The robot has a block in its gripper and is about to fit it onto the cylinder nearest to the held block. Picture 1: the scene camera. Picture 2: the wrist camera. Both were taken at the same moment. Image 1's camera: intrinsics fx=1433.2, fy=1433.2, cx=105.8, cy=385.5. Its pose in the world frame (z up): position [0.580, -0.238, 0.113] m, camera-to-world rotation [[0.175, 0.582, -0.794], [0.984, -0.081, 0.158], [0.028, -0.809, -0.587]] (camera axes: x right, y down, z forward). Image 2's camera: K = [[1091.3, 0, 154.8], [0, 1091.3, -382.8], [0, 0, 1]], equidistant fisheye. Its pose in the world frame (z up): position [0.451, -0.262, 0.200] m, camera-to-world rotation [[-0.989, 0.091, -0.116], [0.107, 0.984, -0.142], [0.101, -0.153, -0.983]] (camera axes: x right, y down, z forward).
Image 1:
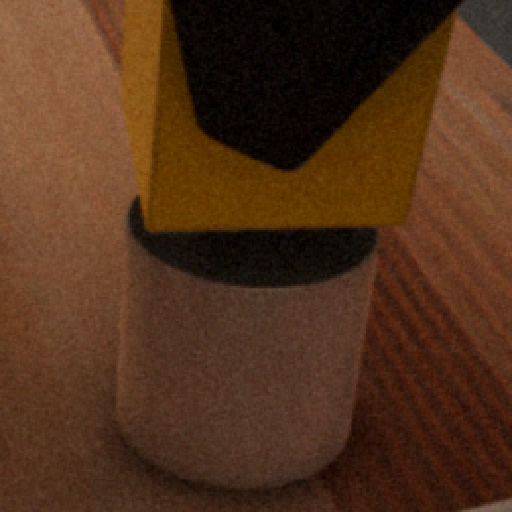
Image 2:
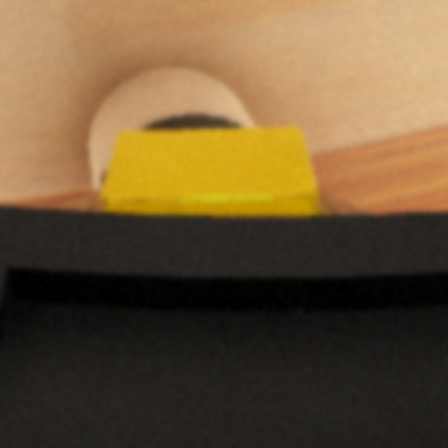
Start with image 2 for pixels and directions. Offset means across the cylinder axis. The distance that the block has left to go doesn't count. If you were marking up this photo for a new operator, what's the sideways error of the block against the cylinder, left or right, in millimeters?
Right, 2 mm

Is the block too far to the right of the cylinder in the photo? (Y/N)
Y

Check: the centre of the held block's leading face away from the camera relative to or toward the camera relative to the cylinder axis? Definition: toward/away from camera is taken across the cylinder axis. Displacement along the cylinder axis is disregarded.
Away

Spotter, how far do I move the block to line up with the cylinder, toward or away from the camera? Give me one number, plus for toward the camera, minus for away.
+1 mm

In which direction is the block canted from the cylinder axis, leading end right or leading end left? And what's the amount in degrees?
Right, 8.4 degrees
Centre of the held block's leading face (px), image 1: x=255, y=157
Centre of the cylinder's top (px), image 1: x=252, y=220
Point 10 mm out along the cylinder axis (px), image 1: x=259, y=144
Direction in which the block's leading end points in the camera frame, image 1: [-0.04, 0.71, 0.70]
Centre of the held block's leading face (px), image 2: x=211, y=213
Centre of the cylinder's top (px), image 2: x=190, y=197
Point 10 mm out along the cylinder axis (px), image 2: x=199, y=220
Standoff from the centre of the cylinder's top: 7 mm
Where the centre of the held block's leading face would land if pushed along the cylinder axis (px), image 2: x=205, y=197
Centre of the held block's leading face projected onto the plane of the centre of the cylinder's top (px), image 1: x=250, y=211
